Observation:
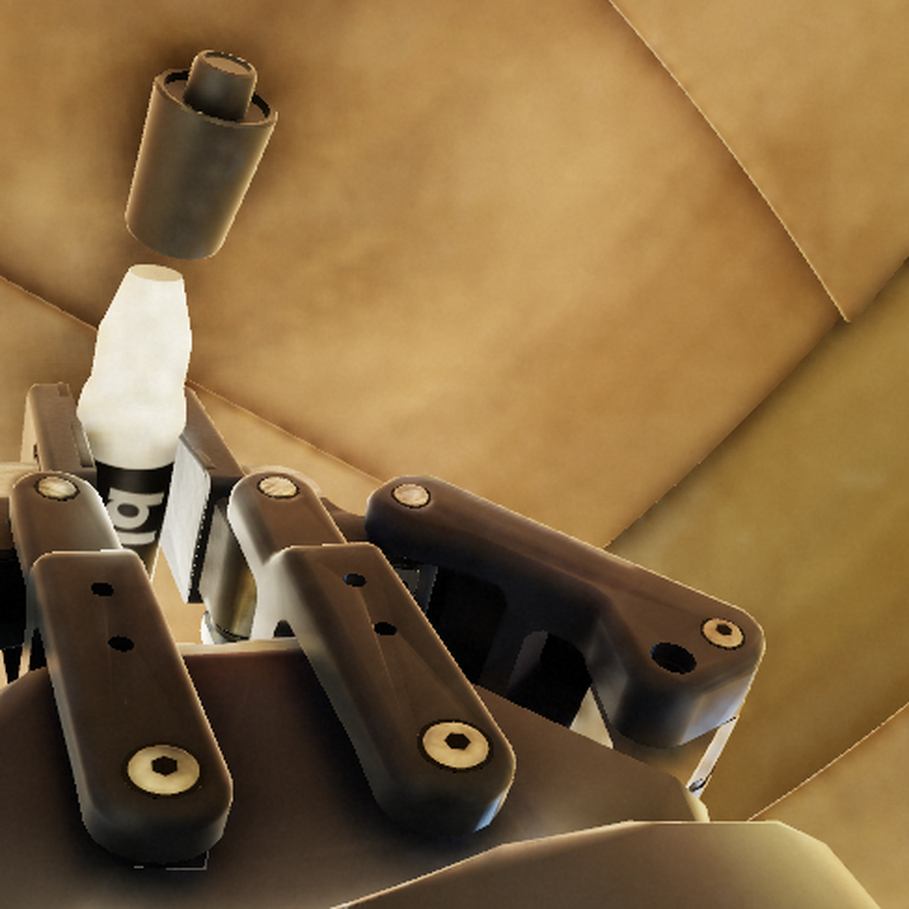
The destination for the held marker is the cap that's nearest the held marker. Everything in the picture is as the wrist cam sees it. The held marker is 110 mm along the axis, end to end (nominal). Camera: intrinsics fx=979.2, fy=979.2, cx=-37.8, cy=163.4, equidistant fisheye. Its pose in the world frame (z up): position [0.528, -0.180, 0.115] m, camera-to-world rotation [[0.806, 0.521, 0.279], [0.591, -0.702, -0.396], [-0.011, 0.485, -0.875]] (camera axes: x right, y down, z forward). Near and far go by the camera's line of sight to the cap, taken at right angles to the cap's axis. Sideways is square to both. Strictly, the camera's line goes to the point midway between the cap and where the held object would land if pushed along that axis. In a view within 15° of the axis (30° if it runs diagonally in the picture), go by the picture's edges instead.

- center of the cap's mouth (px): (173, 230)
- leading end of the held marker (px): (155, 273)
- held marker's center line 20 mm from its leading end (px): (135, 394)
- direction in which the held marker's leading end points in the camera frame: [0.10, -0.97, -0.20]
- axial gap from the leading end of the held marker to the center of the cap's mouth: 5.1 mm
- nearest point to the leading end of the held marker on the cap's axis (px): (164, 257)
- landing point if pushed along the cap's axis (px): (165, 245)
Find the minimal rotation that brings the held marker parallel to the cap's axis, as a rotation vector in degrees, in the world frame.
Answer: [15, 7, -4]
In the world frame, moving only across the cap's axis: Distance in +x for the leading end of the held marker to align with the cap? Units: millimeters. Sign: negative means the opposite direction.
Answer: 1.9
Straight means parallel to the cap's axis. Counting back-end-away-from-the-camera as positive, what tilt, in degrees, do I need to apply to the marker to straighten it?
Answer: 15 degrees
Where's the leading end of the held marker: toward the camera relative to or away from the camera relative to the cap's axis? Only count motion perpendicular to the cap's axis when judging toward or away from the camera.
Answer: toward
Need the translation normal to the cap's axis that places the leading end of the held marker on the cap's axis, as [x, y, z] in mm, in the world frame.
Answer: [1.9, 0.9, -4.6]
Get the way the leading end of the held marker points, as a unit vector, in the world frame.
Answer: [-0.48, 0.82, -0.29]
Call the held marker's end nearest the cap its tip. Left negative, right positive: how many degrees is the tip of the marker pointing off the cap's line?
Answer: -10°
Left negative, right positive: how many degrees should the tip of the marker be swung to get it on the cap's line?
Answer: 10°
